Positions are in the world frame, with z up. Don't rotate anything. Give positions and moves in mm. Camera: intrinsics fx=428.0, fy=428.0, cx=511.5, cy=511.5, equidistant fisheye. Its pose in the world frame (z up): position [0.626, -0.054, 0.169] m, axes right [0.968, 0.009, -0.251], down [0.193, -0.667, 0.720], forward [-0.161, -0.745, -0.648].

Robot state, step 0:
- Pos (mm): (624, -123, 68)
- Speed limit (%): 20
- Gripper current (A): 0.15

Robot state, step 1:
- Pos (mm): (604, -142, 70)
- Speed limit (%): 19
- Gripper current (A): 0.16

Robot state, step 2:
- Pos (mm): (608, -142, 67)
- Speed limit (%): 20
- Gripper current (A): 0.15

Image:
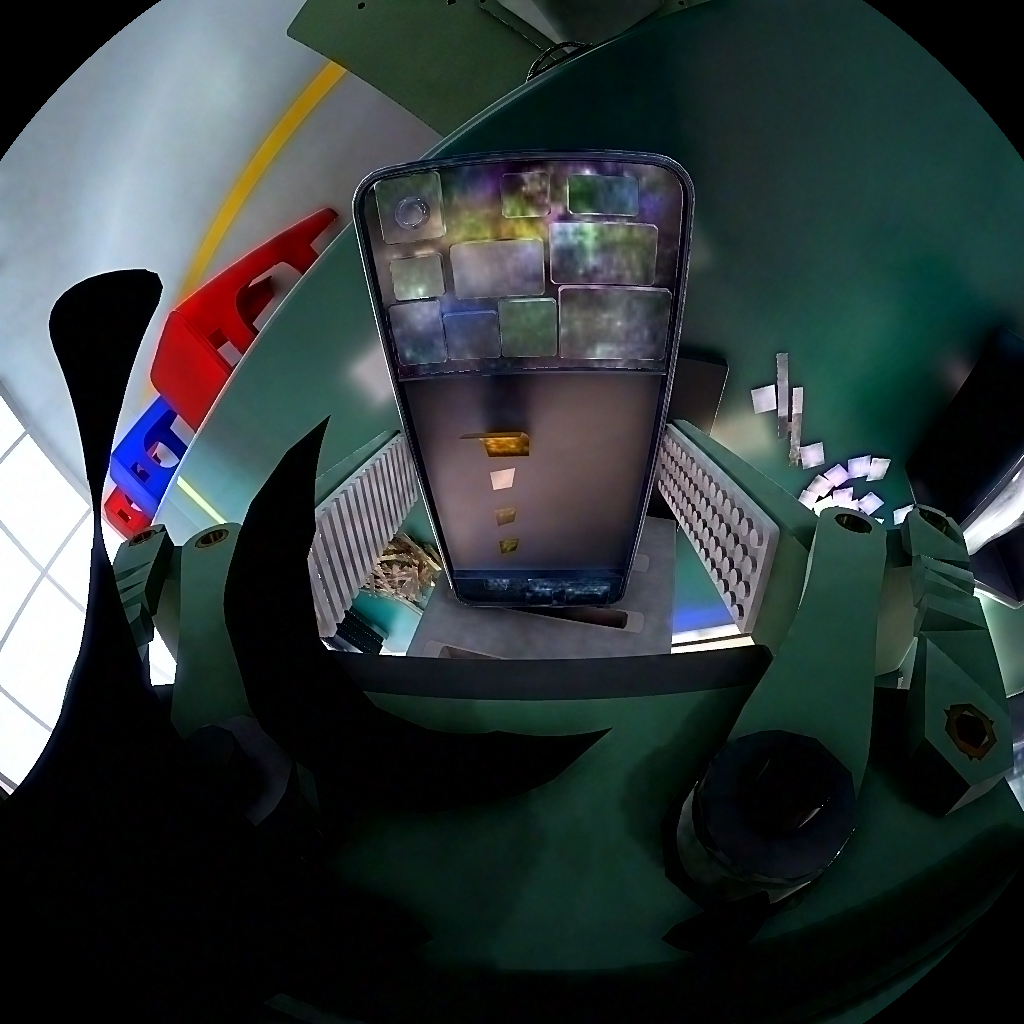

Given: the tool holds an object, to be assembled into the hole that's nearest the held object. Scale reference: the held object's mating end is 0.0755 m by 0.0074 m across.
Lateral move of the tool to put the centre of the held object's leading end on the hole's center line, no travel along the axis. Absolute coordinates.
(610, -142, 68)

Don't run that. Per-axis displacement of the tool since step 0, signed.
(-16, -19, -1)

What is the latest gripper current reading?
0.15 A
